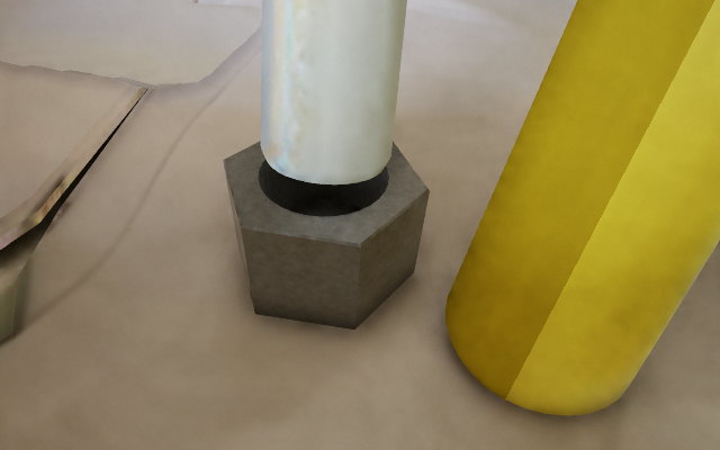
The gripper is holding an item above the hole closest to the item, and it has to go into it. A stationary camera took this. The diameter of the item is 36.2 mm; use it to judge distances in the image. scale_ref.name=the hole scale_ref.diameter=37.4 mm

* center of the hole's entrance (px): [324, 173]
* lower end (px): [326, 158]
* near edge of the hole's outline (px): [324, 216]
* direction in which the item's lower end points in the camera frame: [-0.09, 0.85, 0.52]
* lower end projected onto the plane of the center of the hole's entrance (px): [326, 172]
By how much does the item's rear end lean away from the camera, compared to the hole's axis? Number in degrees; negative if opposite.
11.2
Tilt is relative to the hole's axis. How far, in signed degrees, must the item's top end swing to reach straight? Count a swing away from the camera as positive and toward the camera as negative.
-11.2°
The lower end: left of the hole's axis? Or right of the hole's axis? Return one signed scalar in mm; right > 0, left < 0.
0.5
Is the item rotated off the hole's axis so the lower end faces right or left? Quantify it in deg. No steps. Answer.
left, 3.2 deg
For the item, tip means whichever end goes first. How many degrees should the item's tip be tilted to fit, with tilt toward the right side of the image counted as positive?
3.2°
